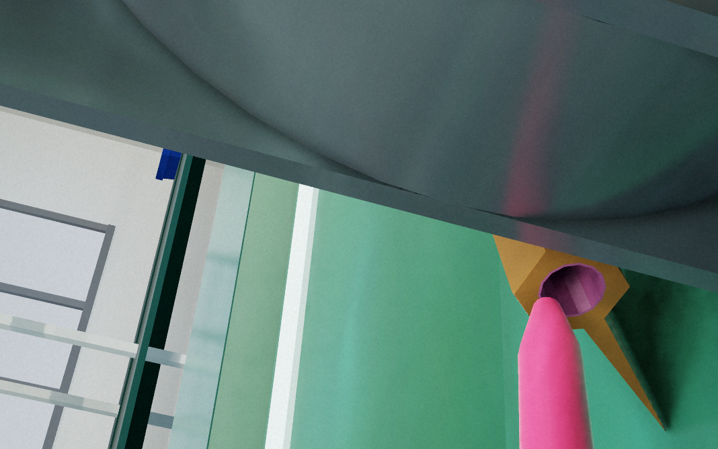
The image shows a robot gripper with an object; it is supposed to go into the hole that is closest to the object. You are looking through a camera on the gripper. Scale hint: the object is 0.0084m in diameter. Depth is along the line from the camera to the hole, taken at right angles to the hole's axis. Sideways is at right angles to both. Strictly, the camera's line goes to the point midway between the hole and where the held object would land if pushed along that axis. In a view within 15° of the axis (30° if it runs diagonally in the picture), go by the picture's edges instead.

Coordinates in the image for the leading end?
(546, 308)

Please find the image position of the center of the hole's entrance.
(571, 290)

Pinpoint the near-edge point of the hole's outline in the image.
(562, 267)

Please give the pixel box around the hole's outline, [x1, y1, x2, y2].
[540, 265, 603, 314]

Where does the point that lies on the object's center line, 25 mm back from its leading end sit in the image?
(554, 421)

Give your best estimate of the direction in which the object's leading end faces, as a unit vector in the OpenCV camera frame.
[0.19, -0.42, 0.89]

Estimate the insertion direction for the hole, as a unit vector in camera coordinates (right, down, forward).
[-0.02, -0.50, 0.86]

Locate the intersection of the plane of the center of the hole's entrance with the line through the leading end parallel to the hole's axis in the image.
(538, 286)

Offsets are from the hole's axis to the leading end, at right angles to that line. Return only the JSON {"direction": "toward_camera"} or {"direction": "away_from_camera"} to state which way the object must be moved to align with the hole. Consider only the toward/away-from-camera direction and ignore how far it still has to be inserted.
{"direction": "away_from_camera"}

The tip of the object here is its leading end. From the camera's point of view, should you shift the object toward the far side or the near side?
The far side

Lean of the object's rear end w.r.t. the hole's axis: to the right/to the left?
Left

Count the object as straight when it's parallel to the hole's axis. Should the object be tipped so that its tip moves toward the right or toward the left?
Its tip should move toward the left.

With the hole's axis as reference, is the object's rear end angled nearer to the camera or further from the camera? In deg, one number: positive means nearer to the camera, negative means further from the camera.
9.4
